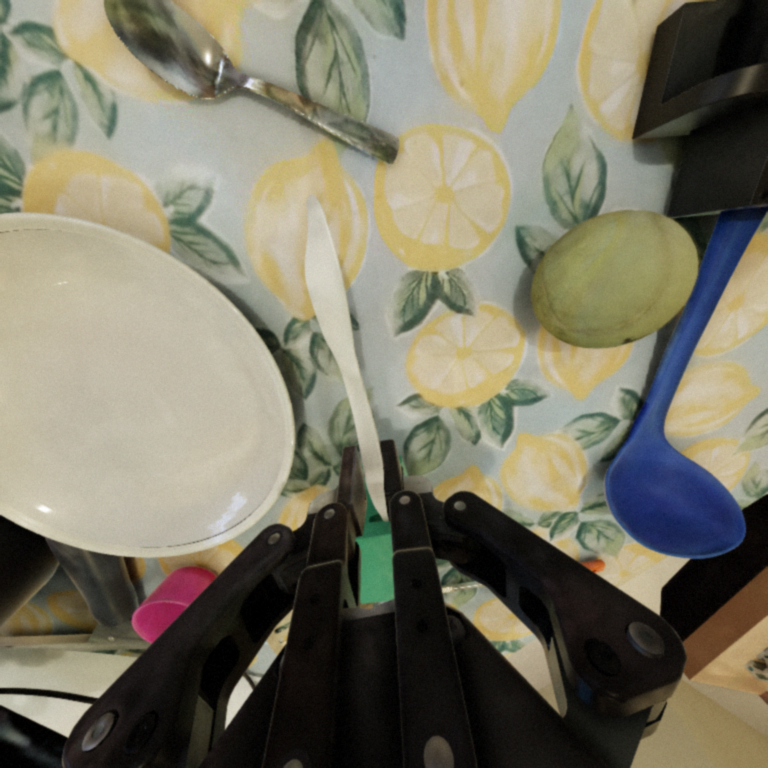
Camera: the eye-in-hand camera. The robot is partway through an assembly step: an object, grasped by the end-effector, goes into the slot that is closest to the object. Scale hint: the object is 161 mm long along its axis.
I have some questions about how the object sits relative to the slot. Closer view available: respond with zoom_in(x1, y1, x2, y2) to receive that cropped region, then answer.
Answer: zoom_in(350, 440, 450, 540)
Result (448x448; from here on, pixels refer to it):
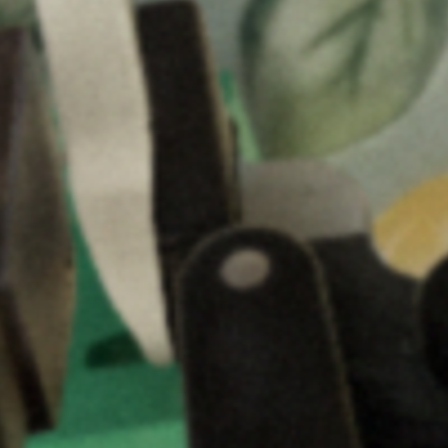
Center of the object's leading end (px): (164, 357)
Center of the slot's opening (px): (137, 345)
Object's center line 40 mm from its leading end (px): (100, 93)
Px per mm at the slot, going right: 7.8
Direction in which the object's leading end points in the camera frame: [0.19, 0.93, 0.32]
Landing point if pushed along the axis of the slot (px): (168, 367)
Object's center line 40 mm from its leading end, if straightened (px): (63, 106)

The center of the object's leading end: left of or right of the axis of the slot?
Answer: Right

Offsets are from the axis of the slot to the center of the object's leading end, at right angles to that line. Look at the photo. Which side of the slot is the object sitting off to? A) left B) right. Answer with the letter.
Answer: B

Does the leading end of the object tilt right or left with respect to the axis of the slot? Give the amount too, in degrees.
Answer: Left, 7°

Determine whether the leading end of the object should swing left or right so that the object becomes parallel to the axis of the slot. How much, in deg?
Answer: Right, 7°

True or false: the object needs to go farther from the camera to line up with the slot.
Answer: True

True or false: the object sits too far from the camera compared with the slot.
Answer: False
